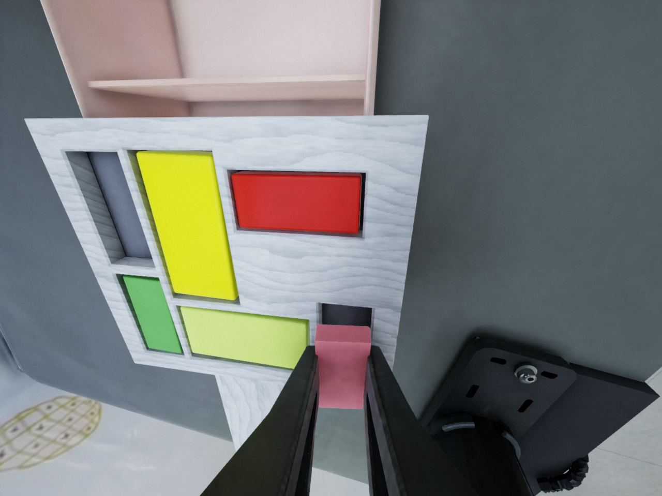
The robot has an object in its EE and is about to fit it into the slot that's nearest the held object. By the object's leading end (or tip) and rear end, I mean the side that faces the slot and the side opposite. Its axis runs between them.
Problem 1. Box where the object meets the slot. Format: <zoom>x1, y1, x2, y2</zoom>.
<zoom>250, 260, 440, 450</zoom>
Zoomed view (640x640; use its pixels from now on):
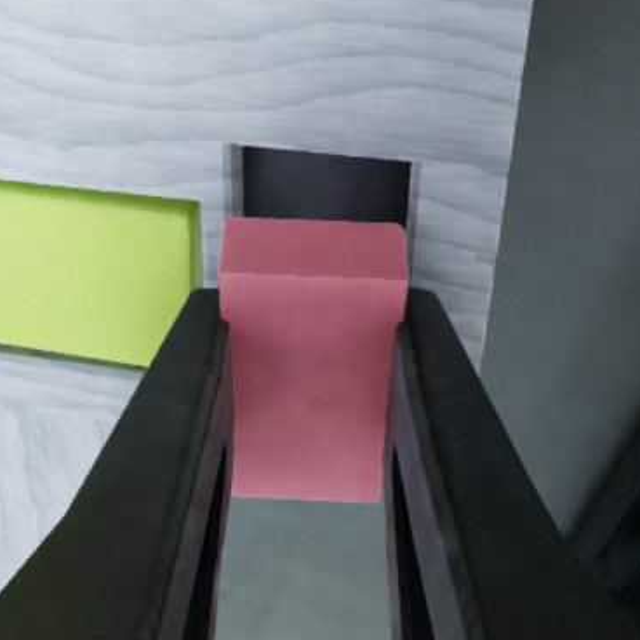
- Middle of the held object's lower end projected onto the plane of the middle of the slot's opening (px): x=314, y=302
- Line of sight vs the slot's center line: 47°
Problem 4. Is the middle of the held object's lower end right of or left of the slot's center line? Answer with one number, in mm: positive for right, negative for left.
-0.2
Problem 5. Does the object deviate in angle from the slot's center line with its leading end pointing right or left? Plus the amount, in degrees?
7° left
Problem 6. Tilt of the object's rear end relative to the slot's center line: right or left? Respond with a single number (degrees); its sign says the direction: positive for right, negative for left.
7
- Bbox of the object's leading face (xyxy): [224, 213, 404, 445]
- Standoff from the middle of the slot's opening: 6.0 mm
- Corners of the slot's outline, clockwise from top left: x=225, y=145, x=417, y=163, x=394, y=439, x=233, y=416
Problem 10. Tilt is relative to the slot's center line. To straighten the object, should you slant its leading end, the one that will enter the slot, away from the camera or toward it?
away
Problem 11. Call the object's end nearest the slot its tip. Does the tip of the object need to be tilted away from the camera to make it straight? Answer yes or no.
yes
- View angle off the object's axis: 56°
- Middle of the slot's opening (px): x=316, y=303
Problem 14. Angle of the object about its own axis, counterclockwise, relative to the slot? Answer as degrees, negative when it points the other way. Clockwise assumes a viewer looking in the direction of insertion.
-1
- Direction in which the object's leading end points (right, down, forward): [0.05, -0.53, 0.85]
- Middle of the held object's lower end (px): x=309, y=341
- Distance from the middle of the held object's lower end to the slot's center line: 0.2 mm
